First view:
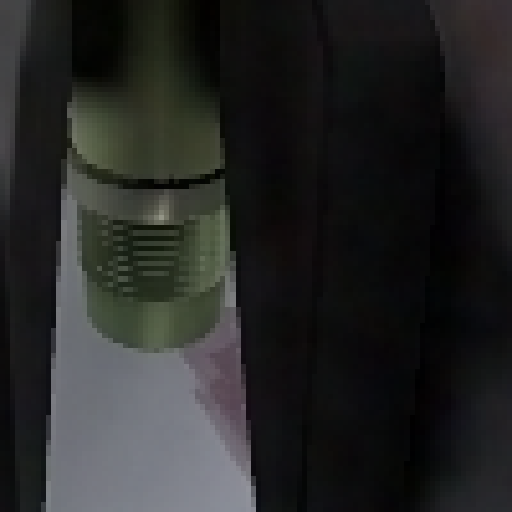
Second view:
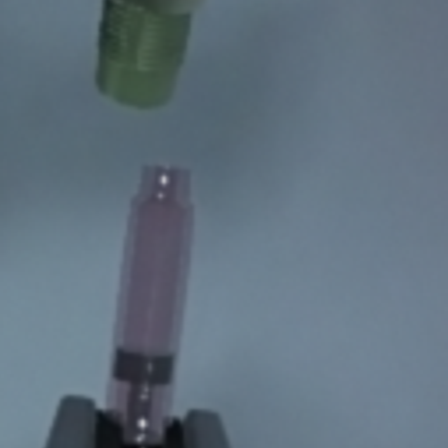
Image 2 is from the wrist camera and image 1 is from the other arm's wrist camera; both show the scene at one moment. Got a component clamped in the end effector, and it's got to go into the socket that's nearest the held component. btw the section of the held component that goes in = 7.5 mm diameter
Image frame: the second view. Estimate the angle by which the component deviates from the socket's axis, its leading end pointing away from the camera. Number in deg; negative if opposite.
26
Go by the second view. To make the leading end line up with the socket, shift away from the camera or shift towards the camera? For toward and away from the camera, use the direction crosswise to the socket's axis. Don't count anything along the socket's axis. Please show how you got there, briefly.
The second view: leading end at (167, 166), socket at (134, 90)
The first view: leading end at (218, 337), socket at (154, 312)
Let g be the gap along the axis, d the offset away from the second view's camera, and s the offset to the right in the second view
s ≈ 4.8 mm
In the second view it looks 6.8 mm out along the axis: 0.91 g - 0.4 d + 0.01 s = 6.8
In the first view it looks 4.1 mm across the axis (right is positive): -1.0 d + 0.02 s = 4.1
Solving: g = 5.7 mm, d = -4.0 mm
So: away
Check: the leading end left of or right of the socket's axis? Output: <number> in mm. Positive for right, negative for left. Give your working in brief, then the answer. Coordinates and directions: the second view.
Leading end at (167, 166), socket at (134, 90)
Gap along the axis ≈ 5.6 mm
Pushed straight in, it lands at (177, 116)
Its miss has a component of 46.5 px right
Scale that way ≈ 9.66 px/mm
Offset = 46.5 / 9.66 = 4.8 mm
So: 4.8
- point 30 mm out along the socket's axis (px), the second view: (97, 323)
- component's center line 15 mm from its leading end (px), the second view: (150, 307)
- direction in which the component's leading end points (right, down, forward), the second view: [0.12, -0.95, -0.29]
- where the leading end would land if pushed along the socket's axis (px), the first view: (220, 268)
